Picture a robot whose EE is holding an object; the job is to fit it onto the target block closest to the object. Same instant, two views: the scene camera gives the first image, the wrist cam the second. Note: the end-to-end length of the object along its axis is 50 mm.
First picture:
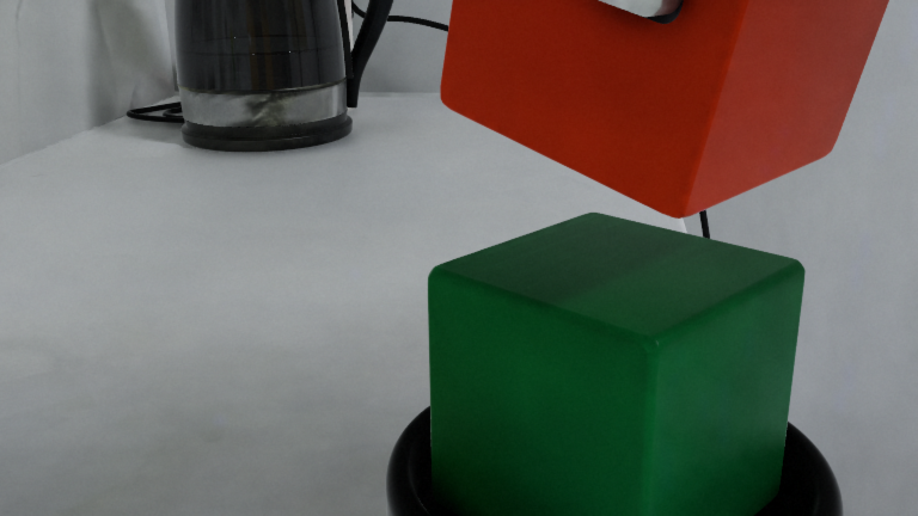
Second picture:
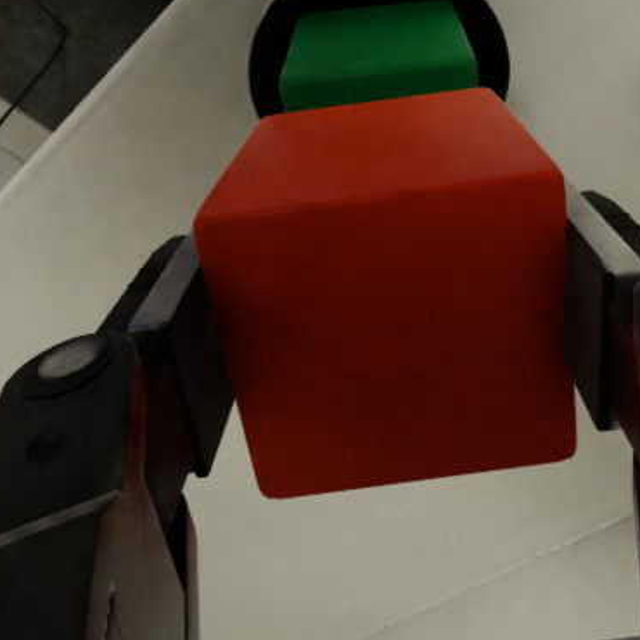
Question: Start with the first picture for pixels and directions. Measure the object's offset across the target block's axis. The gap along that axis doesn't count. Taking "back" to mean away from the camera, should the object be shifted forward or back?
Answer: back

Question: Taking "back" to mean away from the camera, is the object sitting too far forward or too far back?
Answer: too far forward

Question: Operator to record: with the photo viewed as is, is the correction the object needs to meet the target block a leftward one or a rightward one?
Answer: Leftward

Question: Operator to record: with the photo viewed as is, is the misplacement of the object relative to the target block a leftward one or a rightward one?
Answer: Rightward

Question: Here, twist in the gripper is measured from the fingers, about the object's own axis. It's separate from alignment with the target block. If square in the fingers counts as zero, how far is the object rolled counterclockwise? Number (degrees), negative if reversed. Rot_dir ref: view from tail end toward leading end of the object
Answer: 1

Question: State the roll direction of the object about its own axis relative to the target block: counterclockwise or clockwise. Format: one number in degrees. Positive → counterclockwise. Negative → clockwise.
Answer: 1

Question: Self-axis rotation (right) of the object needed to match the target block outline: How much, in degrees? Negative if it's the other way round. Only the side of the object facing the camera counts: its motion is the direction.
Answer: -1

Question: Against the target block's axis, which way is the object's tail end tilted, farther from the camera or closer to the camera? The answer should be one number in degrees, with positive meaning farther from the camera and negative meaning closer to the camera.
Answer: -8

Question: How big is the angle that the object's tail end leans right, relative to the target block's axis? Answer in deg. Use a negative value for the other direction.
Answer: 11

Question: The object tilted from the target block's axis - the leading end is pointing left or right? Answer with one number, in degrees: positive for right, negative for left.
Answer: -11

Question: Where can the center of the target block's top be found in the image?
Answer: (616, 262)

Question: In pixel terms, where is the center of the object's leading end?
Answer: (637, 130)

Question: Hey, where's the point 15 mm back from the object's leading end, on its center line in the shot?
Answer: (659, 45)

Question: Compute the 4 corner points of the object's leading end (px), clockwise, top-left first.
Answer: (435, 104), (609, 66), (832, 156), (679, 225)

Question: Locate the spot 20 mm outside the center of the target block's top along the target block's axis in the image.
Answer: (621, 154)

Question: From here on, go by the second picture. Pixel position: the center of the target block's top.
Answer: (387, 154)

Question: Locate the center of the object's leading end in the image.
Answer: (390, 202)

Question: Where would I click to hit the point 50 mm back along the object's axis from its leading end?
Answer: (400, 353)

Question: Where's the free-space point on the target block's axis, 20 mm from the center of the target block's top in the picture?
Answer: (391, 201)

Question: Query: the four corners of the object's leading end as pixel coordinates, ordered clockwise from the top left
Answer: (260, 115), (490, 84), (506, 281), (300, 309)

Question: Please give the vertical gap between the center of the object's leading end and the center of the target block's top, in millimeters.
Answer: 24.6 mm

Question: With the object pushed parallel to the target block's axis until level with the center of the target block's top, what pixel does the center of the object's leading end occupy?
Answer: (386, 144)

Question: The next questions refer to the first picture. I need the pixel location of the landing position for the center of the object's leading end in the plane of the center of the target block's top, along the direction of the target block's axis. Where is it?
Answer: (631, 266)

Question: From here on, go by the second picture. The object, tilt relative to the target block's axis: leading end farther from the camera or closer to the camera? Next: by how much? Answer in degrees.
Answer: Farther, 14°

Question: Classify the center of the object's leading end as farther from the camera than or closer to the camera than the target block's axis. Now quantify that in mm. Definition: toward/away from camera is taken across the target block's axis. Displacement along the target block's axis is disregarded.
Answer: Closer, 3.2 mm

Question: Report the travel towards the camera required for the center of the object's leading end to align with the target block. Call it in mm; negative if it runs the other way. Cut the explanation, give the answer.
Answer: -3.2
